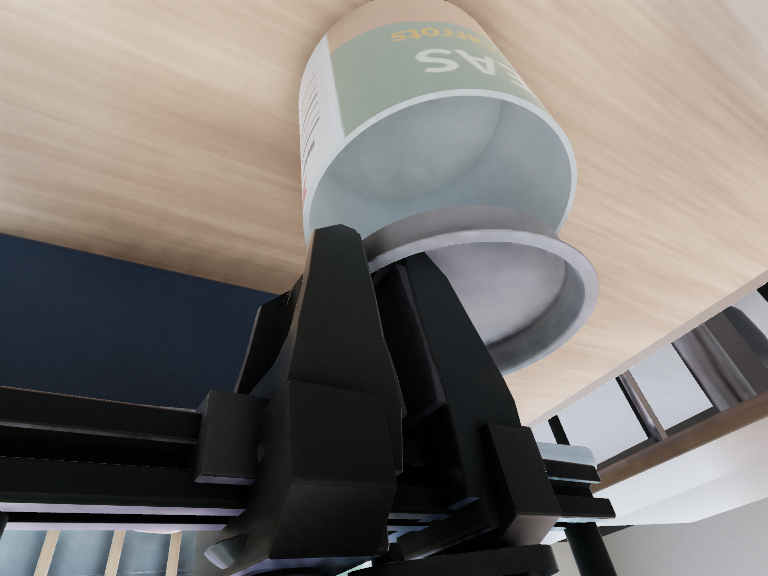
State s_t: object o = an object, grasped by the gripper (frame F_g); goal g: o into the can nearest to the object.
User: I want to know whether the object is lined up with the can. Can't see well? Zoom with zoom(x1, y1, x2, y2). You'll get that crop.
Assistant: zoom(200, 10, 650, 460)
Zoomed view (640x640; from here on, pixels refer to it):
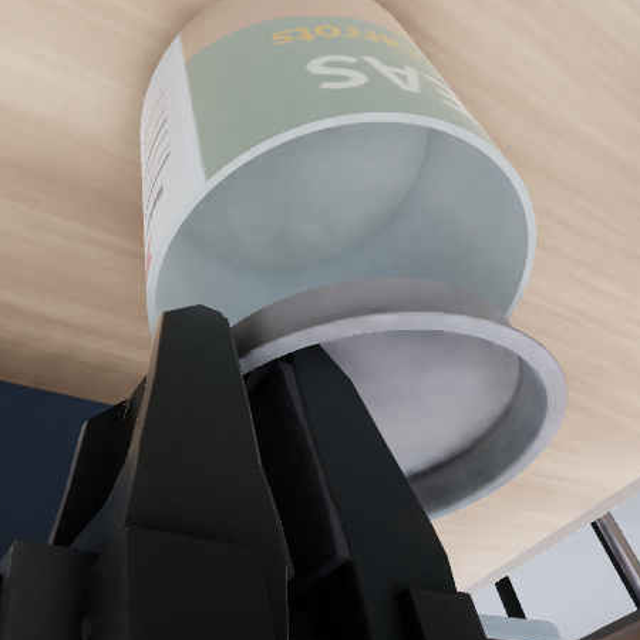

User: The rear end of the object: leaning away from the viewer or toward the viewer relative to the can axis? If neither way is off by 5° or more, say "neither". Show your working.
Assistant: If it were straight, the object would be seen about 52° from end-on
It's seen about 55° from end-on
Its rear end leans 55 - 52 = 3° away from the viewer, so its leading end points toward the viewer
Answer: neither

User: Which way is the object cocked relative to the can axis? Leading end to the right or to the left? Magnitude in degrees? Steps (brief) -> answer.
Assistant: Leading end at [348, 405]
10 mm back along its center line: [359, 453]
If it were straight, that would be at [362, 450]
The difference has a component of 3.6 px to the left
At about 6.07 px/mm, that's 3.6 / 6.07 = 0.6 mm
Its rear end leans asin(0.6 / 10) = 3° that way, so its leading end points to the right
Answer: right, 3°

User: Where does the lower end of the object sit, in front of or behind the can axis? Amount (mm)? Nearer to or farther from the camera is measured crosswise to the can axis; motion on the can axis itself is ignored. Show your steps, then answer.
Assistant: Leading end at [348, 405], can at [342, 304]
Gap along the axis ≈ 7.5 mm
Pushed straight in, it lands at [339, 374]
Its miss has a component of 64.7 px away from the viewer
Scale that way ≈ 3.97 px/mm
Offset = 64.7 / 3.97 = 16.3 mm
Answer: behind, 16.3 mm

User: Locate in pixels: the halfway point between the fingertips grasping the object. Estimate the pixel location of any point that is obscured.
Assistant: [209, 384]

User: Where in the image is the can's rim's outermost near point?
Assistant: [291, 137]

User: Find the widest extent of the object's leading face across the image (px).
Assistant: 347 px

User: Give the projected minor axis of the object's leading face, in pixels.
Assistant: 201 px

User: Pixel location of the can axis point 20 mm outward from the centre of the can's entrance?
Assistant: [374, 396]

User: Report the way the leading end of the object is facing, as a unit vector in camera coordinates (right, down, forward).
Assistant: [-0.10, -0.79, 0.60]
